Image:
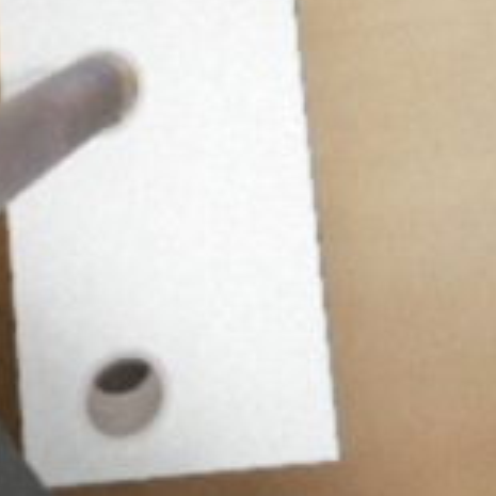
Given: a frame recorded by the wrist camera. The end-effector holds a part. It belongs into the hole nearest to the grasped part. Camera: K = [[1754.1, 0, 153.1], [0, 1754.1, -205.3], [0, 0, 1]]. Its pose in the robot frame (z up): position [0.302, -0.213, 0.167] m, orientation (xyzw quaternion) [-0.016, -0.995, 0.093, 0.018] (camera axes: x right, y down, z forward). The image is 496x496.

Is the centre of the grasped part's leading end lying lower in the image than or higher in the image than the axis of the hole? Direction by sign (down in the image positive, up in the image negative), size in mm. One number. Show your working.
Leading end at (102, 87), hole at (101, 92)
Gap along the axis ≈ 18.0 mm
Pushed straight in, it lands at (102, 90)
Its miss has a component of 1.3 px up in the image
Scale that way ≈ 8.99 px/mm
Offset = 1.3 / 8.99 = 0.1 mm
Answer: -0.1
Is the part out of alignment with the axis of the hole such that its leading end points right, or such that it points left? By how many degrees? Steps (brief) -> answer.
Leading end at (102, 87)
30 mm back along its center line: (38, 130)
If it were straight, that would be at (104, 79)
The difference has a component of 65.5 px left
At about 11.66 px/mm, that's 65.5 / 11.66 = 5.6 mm
Its back end leans asin(5.6 / 30) = 11° that way, so its leading end points right
Answer: 11° right
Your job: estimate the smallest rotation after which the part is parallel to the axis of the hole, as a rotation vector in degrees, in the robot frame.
[8, -11, 0]
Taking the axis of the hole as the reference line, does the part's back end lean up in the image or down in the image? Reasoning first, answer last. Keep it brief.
Leading end at (102, 87)
30 mm back along its center line: (38, 130)
If it were straight, that would be at (104, 79)
The difference has a component of 50.3 px down in the image
At about 11.83 px/mm, that's 50.3 / 11.83 = 4.3 mm
Its back end leans asin(4.3 / 30) = 8° that way, so its leading end points up in the image
Answer: down
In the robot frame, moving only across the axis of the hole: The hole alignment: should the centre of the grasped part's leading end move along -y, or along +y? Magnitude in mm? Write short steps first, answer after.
Move right ≈ -0.1 mm, along [-1.00, 0.03, 0.00]
Move down in the image ≈ 0.1 mm, along [0.03, 1.00, 0.00]
y: -0.1 × 0.03 + 0.1 × 1.0 = 0.1 mm
Answer: 0.1 mm +y
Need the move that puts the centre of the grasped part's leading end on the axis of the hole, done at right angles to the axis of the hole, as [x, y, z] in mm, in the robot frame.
[0.1, 0.1, 0.0]
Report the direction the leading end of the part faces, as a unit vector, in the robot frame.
[-0.19, -0.14, -0.97]
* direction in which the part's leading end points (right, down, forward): [0.16, 0.04, 0.99]
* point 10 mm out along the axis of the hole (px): (101, 90)
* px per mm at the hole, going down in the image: 9.0
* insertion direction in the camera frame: [-0.03, 0.19, 0.98]
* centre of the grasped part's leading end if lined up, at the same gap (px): (101, 88)
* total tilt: 14°
